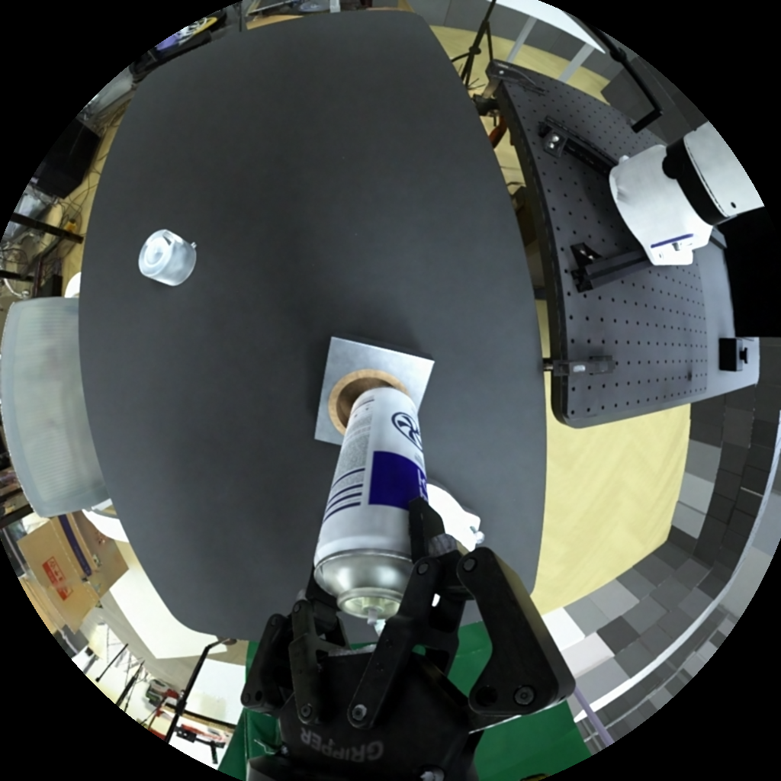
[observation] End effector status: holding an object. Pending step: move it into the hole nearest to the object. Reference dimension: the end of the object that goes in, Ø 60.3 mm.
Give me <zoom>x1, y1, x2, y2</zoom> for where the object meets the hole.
<zoom>150, 360, 510, 720</zoom>
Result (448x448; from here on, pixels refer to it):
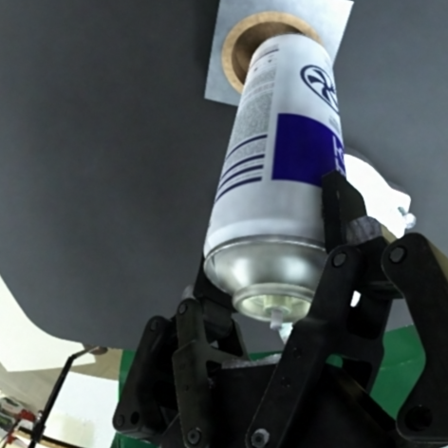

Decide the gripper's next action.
Move the object 14 mm left and 2 mm closer to the camera. Then slide it straight in.

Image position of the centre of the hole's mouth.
x=273, y=61

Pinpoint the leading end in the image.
x=291, y=68

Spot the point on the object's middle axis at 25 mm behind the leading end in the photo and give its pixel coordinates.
x=290, y=85

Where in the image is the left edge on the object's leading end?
x=252, y=63

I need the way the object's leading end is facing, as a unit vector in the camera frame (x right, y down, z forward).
[0.01, -0.41, 0.91]

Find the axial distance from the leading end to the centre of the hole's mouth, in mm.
3

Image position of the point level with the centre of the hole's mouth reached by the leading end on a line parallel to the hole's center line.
x=291, y=65

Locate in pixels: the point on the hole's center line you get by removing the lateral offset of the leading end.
x=273, y=63
